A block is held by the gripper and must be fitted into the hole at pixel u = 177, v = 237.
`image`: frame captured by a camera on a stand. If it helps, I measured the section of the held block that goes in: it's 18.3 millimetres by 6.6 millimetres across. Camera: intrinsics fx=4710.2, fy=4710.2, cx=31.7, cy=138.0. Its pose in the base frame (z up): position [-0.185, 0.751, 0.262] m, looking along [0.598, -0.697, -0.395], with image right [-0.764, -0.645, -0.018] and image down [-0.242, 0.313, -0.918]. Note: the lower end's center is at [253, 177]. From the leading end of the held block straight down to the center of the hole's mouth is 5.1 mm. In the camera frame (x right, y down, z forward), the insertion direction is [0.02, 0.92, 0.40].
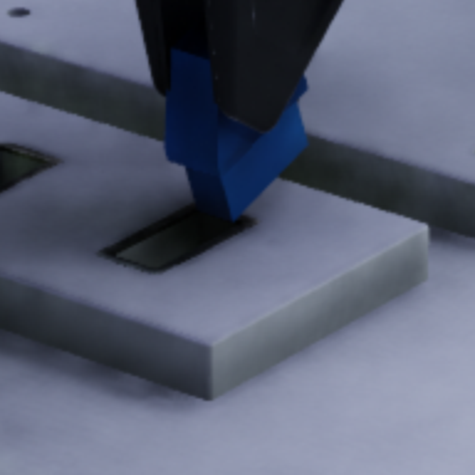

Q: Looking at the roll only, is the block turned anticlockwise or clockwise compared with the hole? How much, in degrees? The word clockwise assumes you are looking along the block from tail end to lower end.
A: Clockwise, 1°
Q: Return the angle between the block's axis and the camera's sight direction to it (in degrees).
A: 52°
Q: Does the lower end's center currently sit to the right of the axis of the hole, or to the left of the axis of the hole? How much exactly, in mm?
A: Right, 10.6 mm
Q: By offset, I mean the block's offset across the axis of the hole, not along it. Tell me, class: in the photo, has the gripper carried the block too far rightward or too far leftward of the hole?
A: It has carried it too far rightward.
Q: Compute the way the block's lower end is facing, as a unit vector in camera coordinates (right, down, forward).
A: [0.24, 0.76, 0.60]
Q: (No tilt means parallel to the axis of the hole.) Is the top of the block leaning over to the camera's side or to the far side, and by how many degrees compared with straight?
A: To the camera's side, 16 degrees.
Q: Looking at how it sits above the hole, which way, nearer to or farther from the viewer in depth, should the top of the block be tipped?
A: Away from the viewer
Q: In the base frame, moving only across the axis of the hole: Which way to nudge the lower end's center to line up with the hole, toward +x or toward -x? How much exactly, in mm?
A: +x, 2.5 mm
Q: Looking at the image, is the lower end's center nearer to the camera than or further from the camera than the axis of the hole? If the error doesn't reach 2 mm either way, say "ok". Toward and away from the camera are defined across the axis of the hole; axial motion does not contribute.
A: Further
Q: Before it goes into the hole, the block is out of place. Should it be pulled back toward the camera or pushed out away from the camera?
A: Pulled back
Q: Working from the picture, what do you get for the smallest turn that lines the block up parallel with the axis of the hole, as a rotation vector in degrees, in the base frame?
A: [20, 0, 0]
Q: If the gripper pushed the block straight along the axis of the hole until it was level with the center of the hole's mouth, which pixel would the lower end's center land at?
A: [253, 210]
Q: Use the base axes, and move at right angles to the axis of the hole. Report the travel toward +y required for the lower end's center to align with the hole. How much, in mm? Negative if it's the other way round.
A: 14.0
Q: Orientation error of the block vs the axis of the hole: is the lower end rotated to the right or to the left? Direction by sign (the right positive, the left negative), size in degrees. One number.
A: 12
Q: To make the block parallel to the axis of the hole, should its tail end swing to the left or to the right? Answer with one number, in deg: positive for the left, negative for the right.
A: -12
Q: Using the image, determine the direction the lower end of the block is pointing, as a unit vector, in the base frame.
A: [0.00, -0.34, -0.94]
